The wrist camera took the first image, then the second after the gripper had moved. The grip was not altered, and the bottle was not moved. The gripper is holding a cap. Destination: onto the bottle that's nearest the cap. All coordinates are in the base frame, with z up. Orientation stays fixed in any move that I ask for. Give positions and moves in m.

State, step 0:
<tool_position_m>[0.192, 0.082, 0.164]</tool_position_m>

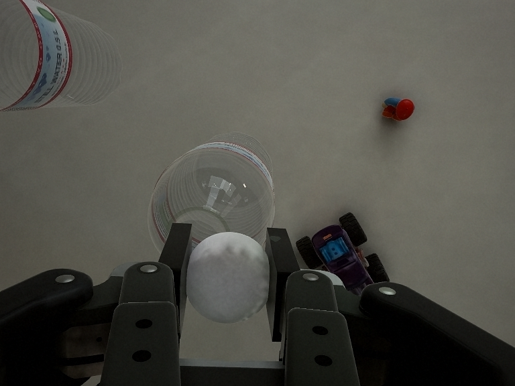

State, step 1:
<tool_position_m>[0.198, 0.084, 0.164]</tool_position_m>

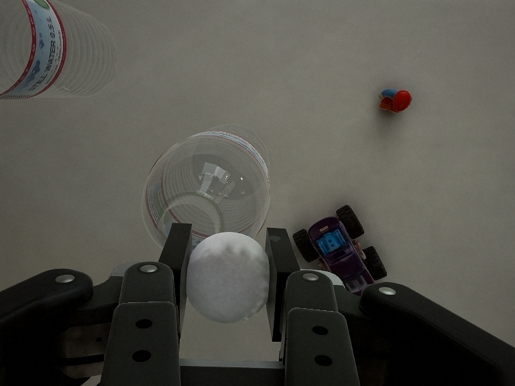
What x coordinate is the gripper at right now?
0.198
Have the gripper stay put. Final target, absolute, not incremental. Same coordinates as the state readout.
[0.198, 0.084, 0.164]
